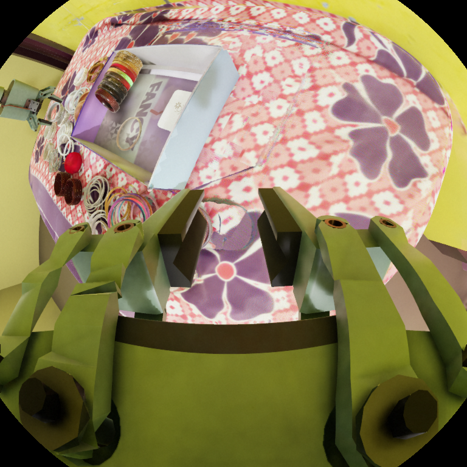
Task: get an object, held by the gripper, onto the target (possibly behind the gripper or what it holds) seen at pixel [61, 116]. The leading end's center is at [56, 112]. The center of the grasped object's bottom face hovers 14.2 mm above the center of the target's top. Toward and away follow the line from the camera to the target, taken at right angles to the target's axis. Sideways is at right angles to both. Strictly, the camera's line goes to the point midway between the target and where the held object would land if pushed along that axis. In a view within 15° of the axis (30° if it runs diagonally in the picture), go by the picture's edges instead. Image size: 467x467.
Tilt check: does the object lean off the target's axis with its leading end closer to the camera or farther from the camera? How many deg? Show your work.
If it were straight, the object would be seen about 73° from end-on
It's seen about 50° from end-on
Its rear end leans 73 - 50 = 23° closer to the camera, so its leading end points farther from the camera
=> 23 deg farther
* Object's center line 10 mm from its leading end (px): [54, 112]
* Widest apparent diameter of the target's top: 21 px
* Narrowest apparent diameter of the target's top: 6 px
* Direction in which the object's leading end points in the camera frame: [-0.08, -0.28, 0.96]
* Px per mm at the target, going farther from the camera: 0.1
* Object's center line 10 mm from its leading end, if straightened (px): [54, 112]
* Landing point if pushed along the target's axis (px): [60, 113]
